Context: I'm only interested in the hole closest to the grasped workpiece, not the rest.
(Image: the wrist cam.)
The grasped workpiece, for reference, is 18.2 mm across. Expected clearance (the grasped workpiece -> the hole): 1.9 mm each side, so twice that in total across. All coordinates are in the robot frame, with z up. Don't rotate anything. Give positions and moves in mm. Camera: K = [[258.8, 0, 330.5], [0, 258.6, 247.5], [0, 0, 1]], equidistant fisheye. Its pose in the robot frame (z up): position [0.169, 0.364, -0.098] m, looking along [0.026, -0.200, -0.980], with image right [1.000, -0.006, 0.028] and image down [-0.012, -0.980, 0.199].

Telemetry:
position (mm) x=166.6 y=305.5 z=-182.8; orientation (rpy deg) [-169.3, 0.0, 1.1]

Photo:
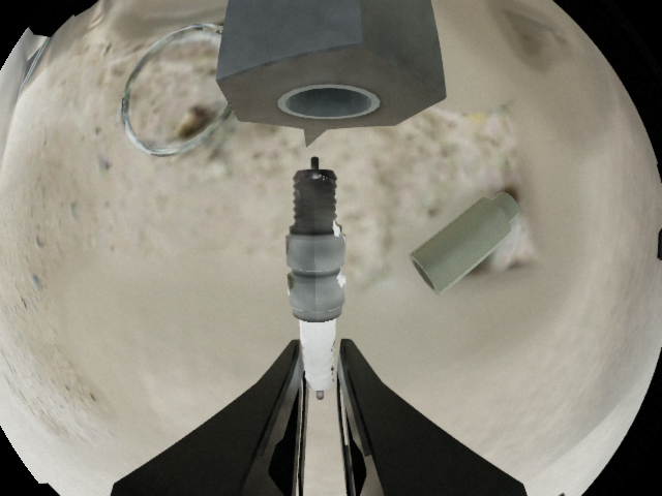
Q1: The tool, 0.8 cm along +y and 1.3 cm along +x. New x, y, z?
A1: x=179.6 y=313.5 z=-182.8
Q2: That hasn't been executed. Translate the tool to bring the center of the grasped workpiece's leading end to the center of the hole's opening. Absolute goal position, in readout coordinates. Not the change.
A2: x=170.6 y=317.6 z=-171.2
